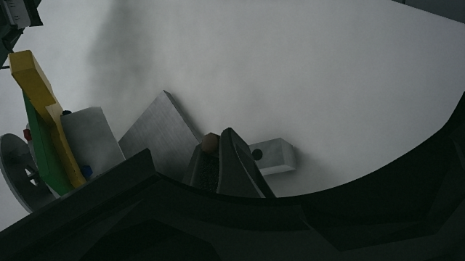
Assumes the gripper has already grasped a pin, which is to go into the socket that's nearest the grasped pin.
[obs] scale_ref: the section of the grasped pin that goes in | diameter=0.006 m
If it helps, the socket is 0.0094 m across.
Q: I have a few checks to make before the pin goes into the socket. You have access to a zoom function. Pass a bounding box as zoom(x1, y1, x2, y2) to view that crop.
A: zoom(210, 110, 310, 210)
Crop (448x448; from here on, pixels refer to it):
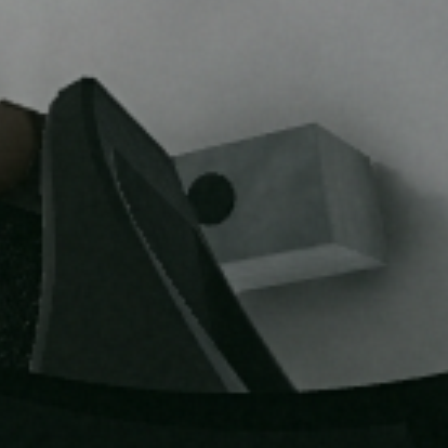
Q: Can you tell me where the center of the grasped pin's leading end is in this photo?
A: (195, 221)
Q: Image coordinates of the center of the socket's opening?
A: (210, 199)
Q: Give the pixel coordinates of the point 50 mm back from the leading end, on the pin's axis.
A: (38, 163)
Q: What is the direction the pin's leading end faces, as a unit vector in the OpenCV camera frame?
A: [0.48, 0.25, 0.84]
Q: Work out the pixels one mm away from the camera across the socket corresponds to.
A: 5.2
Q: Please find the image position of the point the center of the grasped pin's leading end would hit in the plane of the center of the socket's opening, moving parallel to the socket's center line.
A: (214, 228)
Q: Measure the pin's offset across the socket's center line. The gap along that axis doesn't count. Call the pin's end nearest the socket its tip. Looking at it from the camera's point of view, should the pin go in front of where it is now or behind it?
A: behind
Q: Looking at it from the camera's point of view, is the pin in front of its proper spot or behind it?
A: front
